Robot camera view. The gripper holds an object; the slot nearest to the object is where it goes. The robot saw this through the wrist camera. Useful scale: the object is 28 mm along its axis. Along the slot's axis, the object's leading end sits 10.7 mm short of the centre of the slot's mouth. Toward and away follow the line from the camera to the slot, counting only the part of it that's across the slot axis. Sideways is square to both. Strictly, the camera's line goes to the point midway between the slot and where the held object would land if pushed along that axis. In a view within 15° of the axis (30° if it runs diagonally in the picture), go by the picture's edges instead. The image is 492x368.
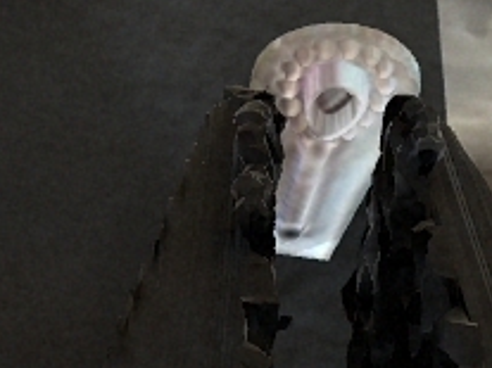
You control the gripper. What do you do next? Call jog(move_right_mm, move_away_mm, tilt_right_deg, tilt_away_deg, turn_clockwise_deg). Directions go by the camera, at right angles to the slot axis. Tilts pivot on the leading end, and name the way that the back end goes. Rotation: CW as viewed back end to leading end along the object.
jog(-1.4, -1.9, 4, 1, 0)
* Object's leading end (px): (279, 250)
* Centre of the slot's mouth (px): (226, 320)
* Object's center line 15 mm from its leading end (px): (315, 144)
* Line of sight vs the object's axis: 33 degrees
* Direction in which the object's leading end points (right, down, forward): [-0.16, 0.68, 0.71]
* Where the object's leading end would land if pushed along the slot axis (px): (248, 310)
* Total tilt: 5 degrees
